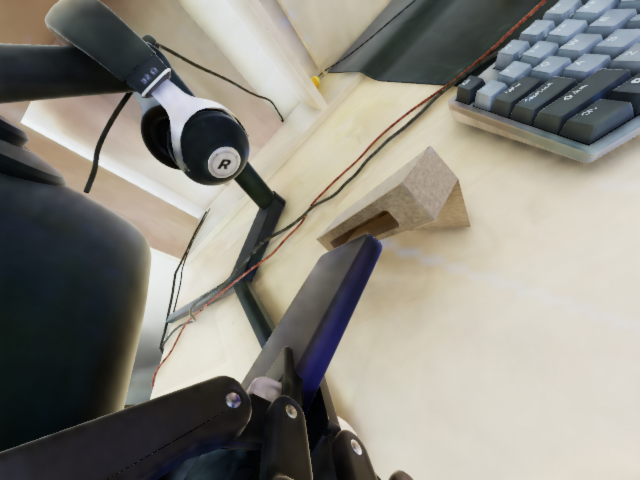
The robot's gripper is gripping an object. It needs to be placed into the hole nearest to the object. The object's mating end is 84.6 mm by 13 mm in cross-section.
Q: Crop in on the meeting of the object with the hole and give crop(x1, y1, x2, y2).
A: crop(250, 160, 450, 360)
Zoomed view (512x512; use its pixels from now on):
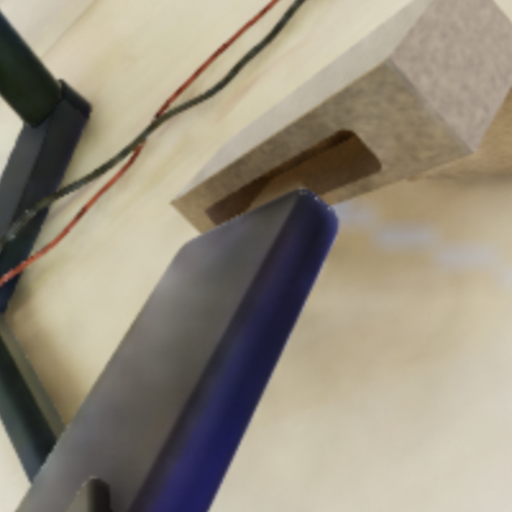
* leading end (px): [247, 226]
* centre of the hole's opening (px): [271, 193]
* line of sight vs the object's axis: 65°
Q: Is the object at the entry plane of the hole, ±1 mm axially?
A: no
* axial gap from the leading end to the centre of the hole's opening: 16 mm
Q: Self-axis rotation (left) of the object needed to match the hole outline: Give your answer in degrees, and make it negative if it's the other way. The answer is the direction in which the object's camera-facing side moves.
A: -1
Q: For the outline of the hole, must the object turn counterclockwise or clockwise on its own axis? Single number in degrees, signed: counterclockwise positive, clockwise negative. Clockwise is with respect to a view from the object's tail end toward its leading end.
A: -1
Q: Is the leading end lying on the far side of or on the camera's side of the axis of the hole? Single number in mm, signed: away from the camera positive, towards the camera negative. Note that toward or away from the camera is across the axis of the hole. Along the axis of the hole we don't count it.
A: -2
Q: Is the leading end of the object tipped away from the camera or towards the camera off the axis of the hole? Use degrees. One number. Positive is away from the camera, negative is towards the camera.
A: -3
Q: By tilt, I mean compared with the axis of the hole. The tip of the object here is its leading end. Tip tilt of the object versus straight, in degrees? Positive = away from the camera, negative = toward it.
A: -3°
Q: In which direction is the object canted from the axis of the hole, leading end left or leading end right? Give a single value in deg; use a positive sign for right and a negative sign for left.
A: -8
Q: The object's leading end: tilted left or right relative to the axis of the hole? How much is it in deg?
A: left, 8°
